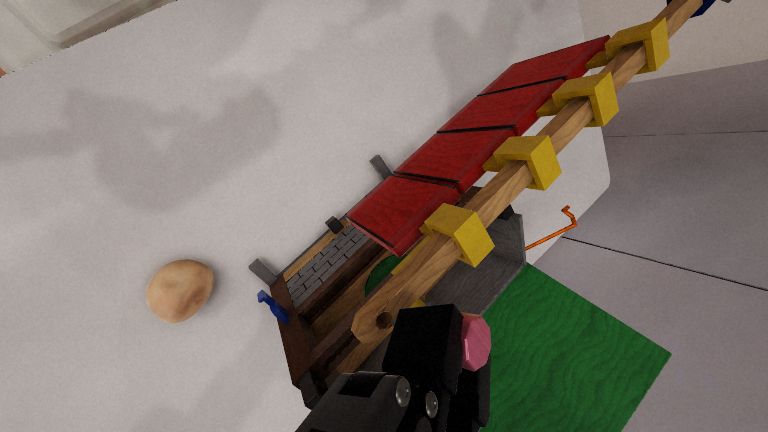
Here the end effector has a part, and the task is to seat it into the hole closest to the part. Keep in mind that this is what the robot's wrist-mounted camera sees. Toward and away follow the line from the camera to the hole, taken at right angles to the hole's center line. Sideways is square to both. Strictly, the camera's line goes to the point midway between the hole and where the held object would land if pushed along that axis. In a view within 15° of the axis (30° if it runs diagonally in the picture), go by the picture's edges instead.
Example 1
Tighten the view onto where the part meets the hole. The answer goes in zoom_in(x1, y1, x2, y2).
zoom_in(360, 270, 460, 370)
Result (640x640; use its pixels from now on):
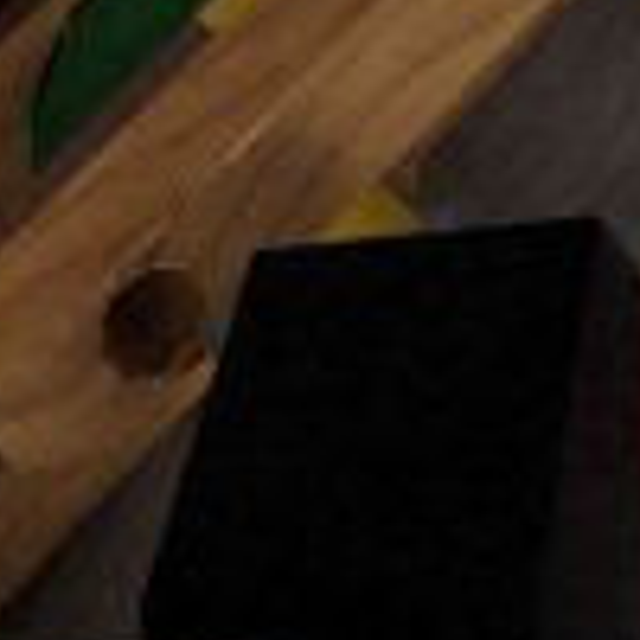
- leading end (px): [213, 336]
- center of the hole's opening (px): [155, 320]
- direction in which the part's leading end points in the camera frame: [-0.69, 0.09, 0.72]
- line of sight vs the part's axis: 46.7°
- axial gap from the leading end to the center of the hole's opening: 4.2 mm
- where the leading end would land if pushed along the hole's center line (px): [177, 297]
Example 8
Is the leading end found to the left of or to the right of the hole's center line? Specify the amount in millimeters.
right, 1.7 mm
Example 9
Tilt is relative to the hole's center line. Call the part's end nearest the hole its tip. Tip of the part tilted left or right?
Left
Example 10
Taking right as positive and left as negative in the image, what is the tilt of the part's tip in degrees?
-23.7°
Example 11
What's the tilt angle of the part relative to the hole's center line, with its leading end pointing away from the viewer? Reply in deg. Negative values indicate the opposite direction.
0.9
